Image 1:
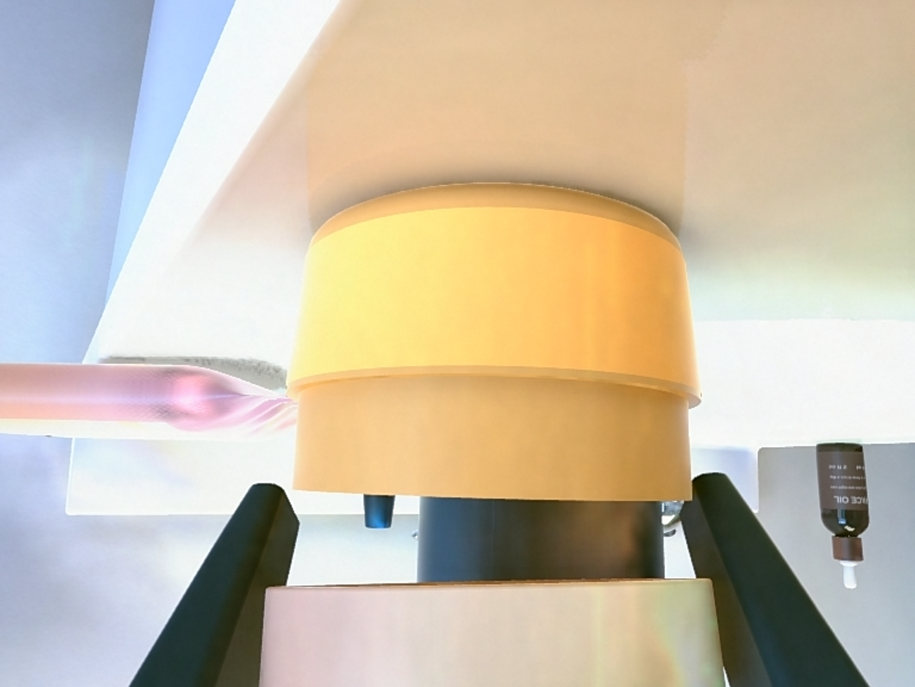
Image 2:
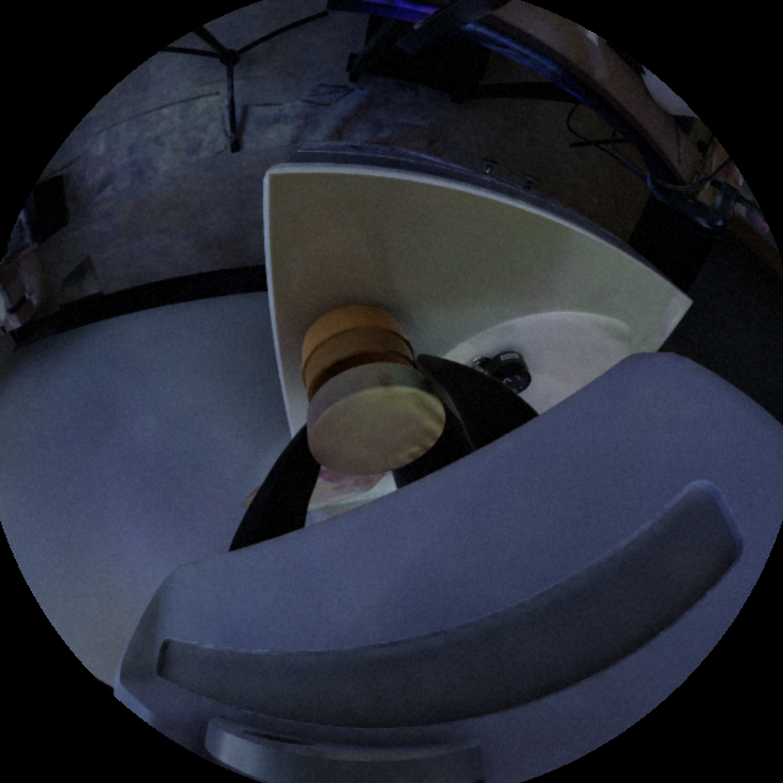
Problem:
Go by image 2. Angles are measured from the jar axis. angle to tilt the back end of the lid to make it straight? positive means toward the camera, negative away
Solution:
-8.0°
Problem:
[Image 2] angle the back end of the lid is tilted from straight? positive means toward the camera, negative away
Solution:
+8.0°
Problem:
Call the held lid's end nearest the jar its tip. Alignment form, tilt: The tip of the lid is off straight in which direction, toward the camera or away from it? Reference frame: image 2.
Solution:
The tip is off straight by 8.0° away from the camera.
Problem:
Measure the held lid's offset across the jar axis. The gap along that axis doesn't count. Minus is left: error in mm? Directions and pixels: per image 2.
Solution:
1 mm
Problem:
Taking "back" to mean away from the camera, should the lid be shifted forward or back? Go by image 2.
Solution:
forward
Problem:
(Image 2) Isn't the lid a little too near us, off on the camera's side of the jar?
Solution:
No
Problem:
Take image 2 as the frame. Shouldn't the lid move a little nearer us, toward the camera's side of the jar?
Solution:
Yes
